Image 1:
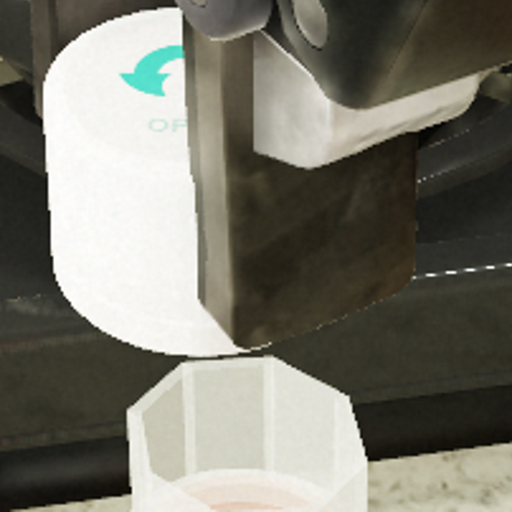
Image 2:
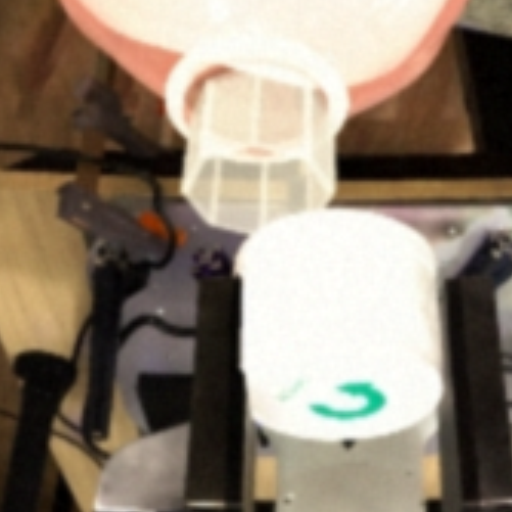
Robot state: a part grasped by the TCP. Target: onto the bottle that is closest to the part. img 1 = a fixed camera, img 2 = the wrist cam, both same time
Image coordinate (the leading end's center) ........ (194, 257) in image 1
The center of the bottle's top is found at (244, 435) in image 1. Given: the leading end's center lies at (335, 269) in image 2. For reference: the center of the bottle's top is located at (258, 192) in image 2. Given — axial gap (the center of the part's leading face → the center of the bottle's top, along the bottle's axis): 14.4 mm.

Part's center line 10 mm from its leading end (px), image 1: (191, 184)
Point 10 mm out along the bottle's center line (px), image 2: (255, 240)
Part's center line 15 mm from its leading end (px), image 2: (336, 351)
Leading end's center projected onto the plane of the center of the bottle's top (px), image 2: (334, 198)
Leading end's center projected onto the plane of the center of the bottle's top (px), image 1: (197, 358)
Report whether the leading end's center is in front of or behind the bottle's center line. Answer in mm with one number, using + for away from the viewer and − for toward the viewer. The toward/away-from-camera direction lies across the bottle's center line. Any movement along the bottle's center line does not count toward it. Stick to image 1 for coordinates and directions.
11.5
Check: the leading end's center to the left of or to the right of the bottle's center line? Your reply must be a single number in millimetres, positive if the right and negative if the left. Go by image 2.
12.4
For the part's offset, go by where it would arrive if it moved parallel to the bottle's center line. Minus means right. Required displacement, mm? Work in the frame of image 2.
12.4 mm
